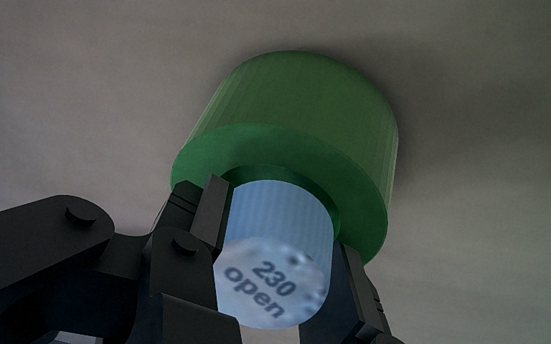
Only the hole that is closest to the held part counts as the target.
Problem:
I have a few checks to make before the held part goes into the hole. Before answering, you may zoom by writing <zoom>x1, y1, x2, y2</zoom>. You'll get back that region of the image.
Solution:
<zoom>210, 84, 470, 344</zoom>
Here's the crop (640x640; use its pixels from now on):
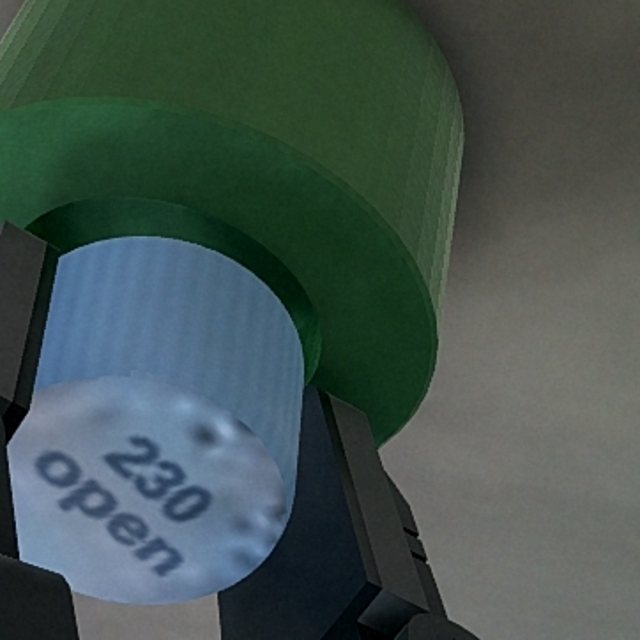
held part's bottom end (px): [153, 356]
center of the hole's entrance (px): [157, 321]
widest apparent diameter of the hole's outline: 330 px
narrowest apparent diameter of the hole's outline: 214 px
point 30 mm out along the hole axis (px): [81, 537]
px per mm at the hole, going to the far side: 5.6
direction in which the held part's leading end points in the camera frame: [0.11, -0.54, 0.84]
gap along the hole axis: 5.3 mm
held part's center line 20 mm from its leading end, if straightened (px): [104, 500]
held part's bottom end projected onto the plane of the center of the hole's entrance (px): [165, 322]
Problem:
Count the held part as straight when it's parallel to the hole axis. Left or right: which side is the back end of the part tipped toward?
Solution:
Right
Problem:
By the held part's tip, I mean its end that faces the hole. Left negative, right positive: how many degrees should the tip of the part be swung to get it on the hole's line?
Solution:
5°
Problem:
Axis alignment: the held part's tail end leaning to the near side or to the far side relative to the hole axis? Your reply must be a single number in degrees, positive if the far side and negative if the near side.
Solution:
-12
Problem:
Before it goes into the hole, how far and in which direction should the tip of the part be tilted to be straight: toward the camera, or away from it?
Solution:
12° toward the camera
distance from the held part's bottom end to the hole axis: 1.0 mm
